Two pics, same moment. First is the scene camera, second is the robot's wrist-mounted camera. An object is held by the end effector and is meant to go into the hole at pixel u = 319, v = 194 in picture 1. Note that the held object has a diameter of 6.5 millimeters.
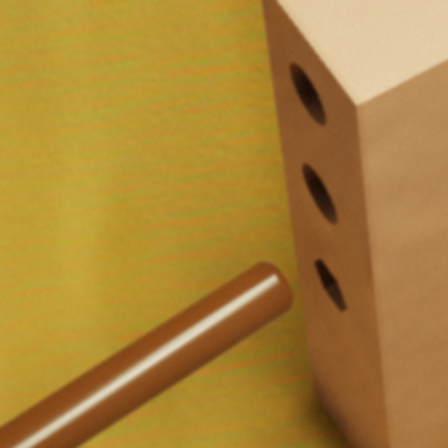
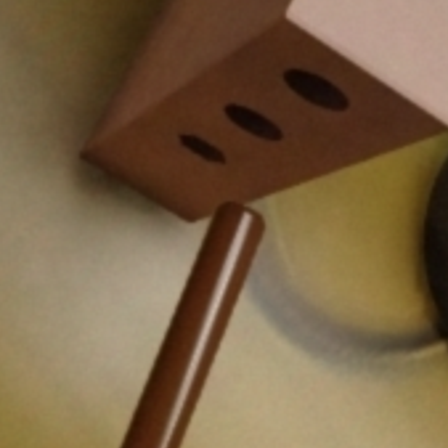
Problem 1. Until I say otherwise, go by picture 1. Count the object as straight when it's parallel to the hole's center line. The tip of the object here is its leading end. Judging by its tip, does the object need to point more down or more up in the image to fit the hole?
down
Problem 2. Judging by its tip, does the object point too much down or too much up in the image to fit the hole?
up
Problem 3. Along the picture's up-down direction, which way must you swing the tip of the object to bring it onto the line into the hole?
Downward
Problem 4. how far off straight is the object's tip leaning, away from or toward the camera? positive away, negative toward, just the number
+4°
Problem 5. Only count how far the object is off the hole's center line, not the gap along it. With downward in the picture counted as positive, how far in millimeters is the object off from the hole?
+7 mm
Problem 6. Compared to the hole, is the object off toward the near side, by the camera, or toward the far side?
Toward the far side, 1 mm.
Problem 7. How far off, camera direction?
1 mm too far from the camera.
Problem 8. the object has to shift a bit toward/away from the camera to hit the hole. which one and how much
toward, 1 mm
